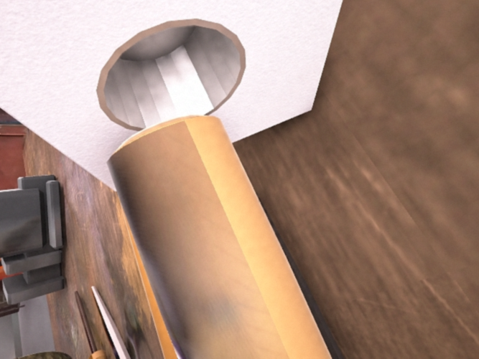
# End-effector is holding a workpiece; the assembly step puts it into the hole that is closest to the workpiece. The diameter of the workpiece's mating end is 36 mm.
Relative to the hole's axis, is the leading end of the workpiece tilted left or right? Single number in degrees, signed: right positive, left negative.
-1
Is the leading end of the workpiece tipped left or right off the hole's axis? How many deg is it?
left, 1°
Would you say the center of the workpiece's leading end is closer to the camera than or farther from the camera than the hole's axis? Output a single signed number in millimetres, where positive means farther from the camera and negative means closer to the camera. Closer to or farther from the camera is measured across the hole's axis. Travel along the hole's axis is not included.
5.6
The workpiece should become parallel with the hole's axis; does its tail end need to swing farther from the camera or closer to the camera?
closer
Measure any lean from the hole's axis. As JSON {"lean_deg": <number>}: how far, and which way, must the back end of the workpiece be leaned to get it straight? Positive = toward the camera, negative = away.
{"lean_deg": 18}
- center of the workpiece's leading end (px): (162, 134)
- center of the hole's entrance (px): (176, 86)
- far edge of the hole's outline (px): (188, 122)
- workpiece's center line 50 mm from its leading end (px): (231, 299)
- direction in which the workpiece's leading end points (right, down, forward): [-0.40, -0.91, 0.13]
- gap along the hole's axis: 10.5 mm
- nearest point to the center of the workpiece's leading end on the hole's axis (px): (188, 113)
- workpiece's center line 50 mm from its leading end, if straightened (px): (228, 312)
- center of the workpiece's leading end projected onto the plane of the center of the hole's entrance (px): (152, 107)
